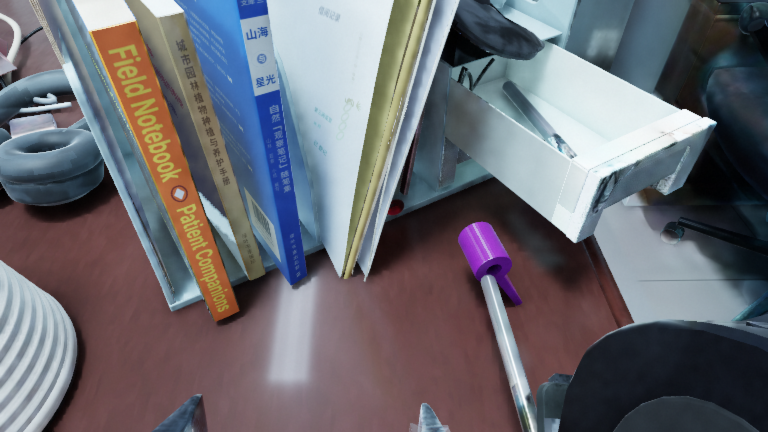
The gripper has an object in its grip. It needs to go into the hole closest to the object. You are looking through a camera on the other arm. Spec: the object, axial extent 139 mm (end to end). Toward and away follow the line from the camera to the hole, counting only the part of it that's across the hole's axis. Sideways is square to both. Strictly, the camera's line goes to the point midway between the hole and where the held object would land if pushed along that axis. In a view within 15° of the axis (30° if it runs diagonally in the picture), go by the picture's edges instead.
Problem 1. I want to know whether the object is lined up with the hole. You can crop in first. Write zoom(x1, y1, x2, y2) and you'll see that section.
zoom(450, 240, 550, 340)
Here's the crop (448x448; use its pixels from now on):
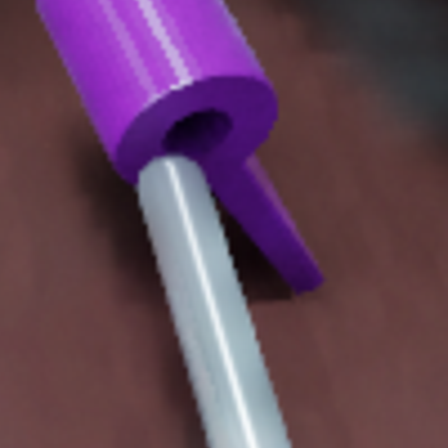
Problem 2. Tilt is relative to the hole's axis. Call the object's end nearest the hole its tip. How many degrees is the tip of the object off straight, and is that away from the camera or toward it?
11°, away from the camera
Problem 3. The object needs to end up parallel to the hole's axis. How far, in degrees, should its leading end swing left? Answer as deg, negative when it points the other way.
8
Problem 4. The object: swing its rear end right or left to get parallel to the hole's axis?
Right
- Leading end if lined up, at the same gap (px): (208,156)
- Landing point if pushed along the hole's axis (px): (155,149)
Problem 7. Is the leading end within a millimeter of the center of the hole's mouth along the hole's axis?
No
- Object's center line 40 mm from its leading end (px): (229,379)
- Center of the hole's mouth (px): (197,134)
